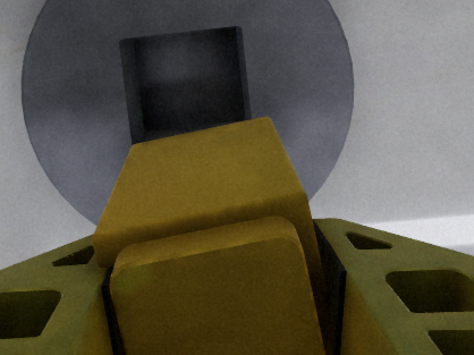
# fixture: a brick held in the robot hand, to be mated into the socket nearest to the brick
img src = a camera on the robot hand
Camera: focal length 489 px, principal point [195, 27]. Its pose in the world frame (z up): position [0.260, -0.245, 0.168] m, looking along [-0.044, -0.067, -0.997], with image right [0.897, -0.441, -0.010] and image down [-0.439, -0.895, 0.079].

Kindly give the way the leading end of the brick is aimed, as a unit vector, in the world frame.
[0.02, 0.01, -1.00]
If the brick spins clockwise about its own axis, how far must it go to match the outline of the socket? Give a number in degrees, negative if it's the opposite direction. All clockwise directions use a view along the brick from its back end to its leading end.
+6
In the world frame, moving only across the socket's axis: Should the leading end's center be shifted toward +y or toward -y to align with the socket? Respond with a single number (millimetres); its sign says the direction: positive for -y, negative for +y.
-19.4
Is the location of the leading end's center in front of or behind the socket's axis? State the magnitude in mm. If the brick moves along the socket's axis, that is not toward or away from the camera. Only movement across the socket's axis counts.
Behind, 18.2 mm
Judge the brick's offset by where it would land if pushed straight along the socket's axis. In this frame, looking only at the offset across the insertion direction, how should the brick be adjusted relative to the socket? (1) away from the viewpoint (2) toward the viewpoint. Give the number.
2
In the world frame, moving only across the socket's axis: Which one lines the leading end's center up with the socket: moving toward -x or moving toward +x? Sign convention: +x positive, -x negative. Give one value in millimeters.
+1.8
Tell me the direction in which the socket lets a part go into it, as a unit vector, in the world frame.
[0.00, 0.00, -1.00]
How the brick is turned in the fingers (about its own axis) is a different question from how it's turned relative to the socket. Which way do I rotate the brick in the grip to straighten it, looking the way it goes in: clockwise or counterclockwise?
clockwise
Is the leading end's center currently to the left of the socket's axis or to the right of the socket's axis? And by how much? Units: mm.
Right, 6.9 mm
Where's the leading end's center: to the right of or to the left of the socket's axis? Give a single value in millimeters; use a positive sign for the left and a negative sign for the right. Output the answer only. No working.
-6.9
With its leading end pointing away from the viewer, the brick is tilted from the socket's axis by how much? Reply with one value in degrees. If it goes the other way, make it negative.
-1
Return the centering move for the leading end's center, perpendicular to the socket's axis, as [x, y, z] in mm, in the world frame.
[1.8, 19.4, 0.0]
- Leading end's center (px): [215, 197]
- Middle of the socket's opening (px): [187, 93]
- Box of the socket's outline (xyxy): [118, 25, 254, 159]
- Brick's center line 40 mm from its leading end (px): [221, 323]
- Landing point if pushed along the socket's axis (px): [212, 158]
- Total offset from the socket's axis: 19.5 mm
